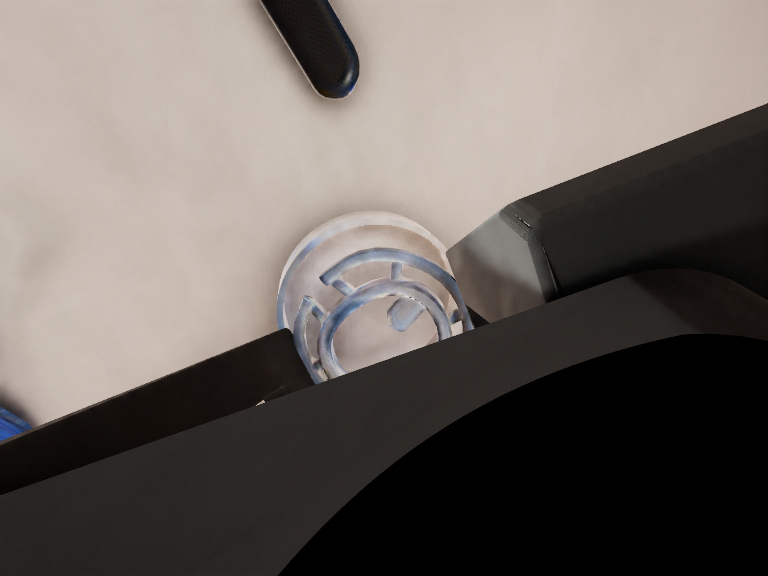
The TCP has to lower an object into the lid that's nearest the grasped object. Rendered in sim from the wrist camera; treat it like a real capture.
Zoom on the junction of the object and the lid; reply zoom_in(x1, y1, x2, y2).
zoom_in(140, 110, 510, 480)
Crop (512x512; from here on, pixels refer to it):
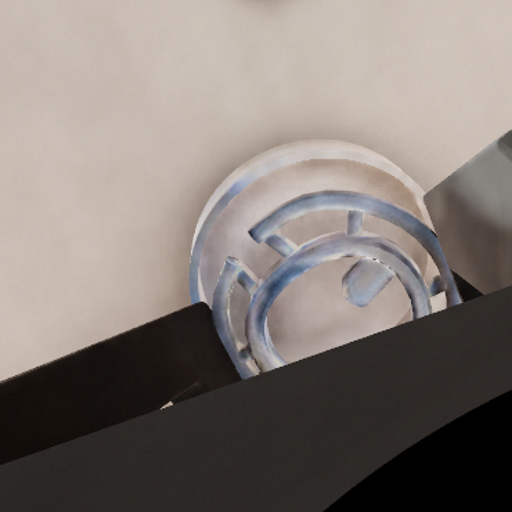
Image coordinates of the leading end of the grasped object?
[333, 311]
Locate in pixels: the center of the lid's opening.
[323, 278]
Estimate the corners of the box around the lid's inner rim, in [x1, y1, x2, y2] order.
[198, 158, 440, 383]
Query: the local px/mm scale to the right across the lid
5.5
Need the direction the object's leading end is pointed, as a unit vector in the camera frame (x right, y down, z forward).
[-0.01, -0.39, 0.92]
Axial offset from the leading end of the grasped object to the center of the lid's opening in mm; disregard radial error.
17 mm
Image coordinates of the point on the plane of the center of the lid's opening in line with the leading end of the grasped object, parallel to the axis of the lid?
[316, 266]
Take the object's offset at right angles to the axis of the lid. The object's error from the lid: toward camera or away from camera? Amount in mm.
Toward camera, 3 mm.
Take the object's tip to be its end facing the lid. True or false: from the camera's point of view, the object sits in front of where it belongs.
True
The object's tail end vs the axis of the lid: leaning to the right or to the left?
Left
